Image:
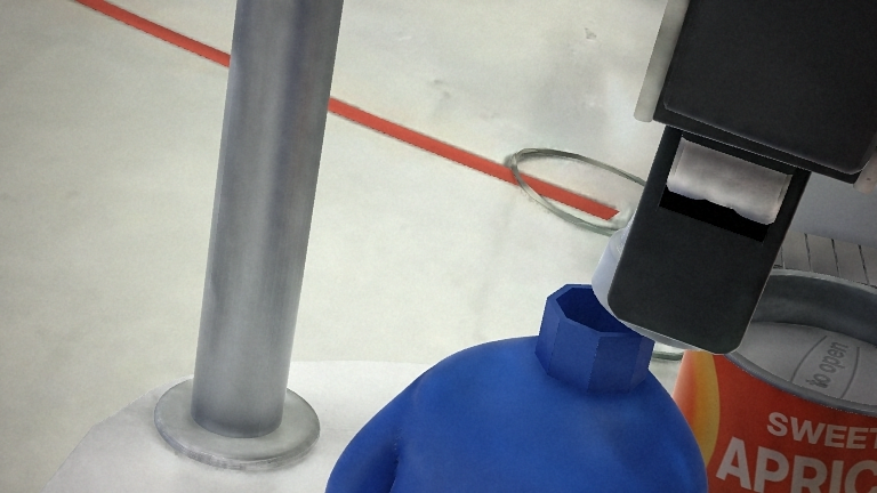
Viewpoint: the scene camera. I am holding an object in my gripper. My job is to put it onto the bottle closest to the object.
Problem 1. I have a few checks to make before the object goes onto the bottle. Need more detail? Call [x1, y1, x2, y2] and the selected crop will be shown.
[487, 90, 877, 480]
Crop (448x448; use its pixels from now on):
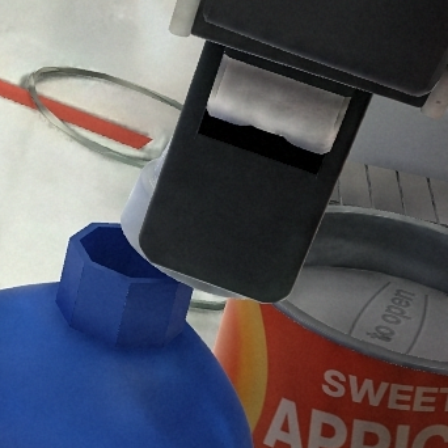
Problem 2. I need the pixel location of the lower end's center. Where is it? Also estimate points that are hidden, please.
(196, 251)
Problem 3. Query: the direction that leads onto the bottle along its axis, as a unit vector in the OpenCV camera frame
[-0.17, 0.89, 0.42]
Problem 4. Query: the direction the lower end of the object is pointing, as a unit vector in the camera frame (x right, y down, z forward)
[-0.33, 0.83, 0.45]
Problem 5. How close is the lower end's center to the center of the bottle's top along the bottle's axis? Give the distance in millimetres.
3.6 mm
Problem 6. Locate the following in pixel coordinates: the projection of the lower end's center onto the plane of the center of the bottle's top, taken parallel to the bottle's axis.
(190, 272)
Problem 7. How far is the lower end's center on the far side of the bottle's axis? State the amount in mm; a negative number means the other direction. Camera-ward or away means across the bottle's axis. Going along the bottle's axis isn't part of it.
-2.0
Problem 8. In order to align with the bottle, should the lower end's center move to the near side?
no
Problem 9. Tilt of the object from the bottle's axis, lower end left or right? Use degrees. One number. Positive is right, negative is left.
-10
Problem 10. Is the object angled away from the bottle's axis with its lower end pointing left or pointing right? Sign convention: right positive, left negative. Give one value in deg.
-10
